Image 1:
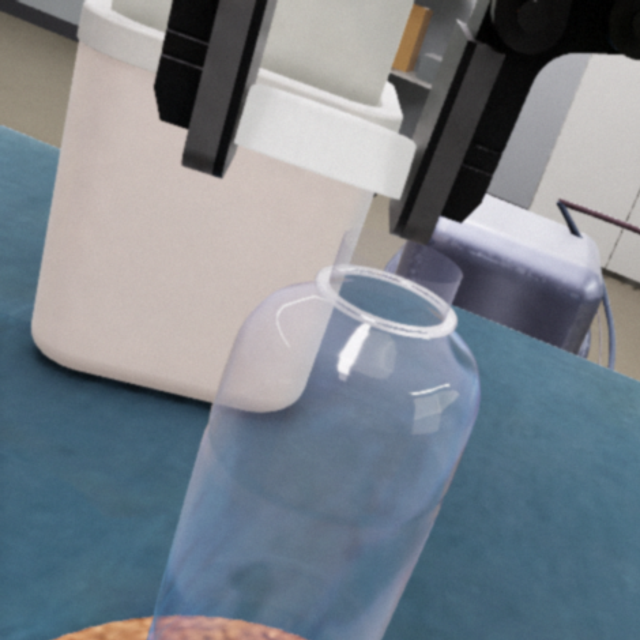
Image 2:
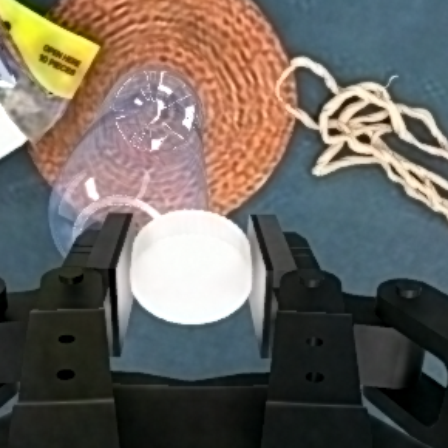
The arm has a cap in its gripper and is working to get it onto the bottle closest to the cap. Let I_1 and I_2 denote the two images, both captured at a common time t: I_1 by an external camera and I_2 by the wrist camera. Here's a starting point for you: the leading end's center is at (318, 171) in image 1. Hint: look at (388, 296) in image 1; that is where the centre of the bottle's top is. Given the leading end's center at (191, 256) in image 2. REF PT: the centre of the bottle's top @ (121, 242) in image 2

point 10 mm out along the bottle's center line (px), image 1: (404, 253)
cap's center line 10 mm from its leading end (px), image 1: (335, 118)
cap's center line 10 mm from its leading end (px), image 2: (191, 282)
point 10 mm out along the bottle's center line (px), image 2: (117, 258)
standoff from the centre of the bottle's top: 22.5 mm
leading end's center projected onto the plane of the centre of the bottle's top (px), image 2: (191, 220)
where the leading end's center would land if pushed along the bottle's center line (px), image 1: (284, 280)
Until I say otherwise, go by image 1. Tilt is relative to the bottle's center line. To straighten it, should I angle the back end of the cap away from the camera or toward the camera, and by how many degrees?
Toward the camera, 12 degrees
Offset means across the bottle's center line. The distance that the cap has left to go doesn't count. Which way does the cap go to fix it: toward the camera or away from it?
Away from the camera, 9.9 mm.
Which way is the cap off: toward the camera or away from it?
Toward the camera, 9.9 mm.
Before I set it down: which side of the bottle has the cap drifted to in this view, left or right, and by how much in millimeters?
Left, 20.3 millimeters
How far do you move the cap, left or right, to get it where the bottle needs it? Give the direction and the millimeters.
20.3 mm right
